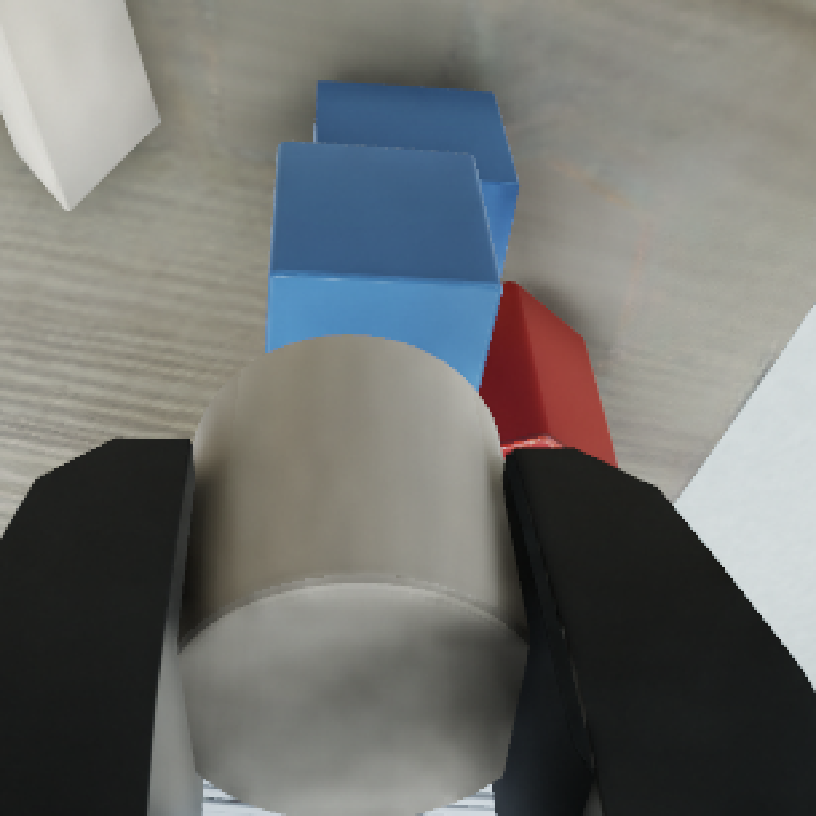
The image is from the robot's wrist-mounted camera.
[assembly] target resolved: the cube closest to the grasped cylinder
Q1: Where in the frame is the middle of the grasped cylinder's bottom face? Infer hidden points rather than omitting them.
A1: (346,463)

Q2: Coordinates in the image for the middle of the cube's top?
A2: (375,370)

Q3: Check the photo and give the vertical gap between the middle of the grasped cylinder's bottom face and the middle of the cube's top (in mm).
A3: 26.9

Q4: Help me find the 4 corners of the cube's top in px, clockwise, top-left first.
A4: (267,271), (506,285), (465,453), (260,445)

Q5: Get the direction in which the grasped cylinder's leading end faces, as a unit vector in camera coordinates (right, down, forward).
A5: [-0.06, -0.57, 0.82]

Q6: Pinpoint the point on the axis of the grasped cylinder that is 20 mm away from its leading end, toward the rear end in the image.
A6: (351,616)

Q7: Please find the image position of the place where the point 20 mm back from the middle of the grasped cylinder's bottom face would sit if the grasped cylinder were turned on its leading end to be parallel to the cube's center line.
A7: (352,643)

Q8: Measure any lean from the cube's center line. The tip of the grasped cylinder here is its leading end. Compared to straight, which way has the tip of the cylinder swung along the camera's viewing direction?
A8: Away from the camera

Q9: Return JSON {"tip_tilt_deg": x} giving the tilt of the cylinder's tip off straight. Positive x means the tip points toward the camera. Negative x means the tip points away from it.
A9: {"tip_tilt_deg": -11}

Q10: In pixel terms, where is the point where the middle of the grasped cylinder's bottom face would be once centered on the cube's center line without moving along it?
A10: (385,546)

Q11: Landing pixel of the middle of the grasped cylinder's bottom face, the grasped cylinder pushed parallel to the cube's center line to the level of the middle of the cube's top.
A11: (342,286)

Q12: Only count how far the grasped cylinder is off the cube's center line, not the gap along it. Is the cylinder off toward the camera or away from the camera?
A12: toward the camera

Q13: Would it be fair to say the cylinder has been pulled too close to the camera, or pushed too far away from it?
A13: pulled

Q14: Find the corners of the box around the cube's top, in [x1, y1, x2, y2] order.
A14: [260, 271, 506, 453]
